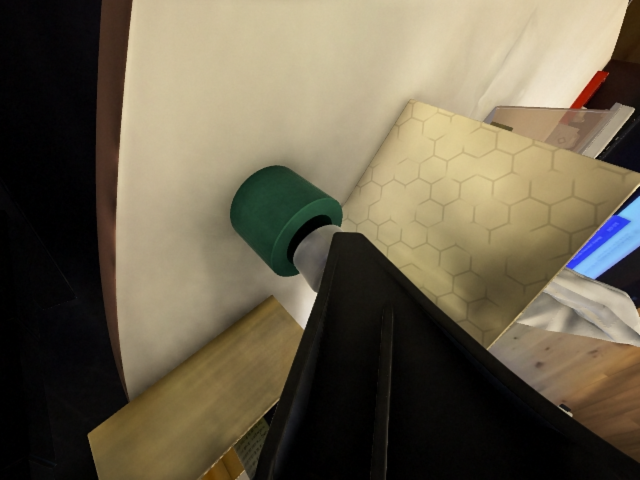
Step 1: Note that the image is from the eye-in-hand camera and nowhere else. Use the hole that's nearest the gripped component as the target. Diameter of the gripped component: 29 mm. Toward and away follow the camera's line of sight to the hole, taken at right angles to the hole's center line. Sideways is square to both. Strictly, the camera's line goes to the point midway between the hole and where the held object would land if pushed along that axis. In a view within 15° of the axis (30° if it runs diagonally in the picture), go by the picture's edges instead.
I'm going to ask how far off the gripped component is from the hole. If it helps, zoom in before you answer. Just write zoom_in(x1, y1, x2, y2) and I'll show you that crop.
zoom_in(240, 190, 350, 300)
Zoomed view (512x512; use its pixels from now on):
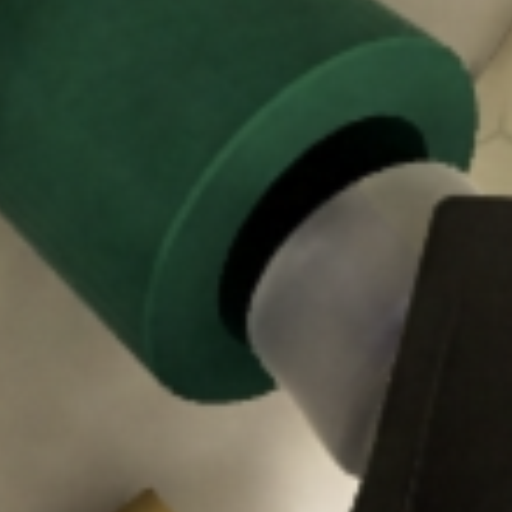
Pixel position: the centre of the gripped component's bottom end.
(364, 268)
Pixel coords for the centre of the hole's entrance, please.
(328, 235)
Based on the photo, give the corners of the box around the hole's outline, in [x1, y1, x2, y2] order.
[218, 114, 427, 346]
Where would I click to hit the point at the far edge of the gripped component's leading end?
(414, 312)
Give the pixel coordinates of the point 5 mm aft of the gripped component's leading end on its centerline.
(391, 299)
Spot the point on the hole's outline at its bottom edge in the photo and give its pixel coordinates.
(238, 341)
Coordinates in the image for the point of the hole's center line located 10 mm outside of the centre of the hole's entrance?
(393, 289)
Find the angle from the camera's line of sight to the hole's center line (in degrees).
60 degrees
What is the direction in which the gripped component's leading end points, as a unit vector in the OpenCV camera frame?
[-0.56, -0.63, 0.54]
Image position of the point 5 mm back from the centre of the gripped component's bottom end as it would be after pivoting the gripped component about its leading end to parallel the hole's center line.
(397, 296)
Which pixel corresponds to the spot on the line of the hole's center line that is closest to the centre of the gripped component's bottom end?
(359, 261)
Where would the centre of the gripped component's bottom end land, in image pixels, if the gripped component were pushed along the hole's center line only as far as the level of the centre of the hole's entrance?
(334, 242)
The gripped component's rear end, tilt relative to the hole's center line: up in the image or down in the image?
Down
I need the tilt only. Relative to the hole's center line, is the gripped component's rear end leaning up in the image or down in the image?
Down
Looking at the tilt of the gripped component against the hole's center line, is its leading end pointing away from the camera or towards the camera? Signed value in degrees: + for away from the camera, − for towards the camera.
+5
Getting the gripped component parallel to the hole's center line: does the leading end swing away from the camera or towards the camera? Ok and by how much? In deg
Towards, 5 degrees
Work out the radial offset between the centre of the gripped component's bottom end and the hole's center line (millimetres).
2 mm
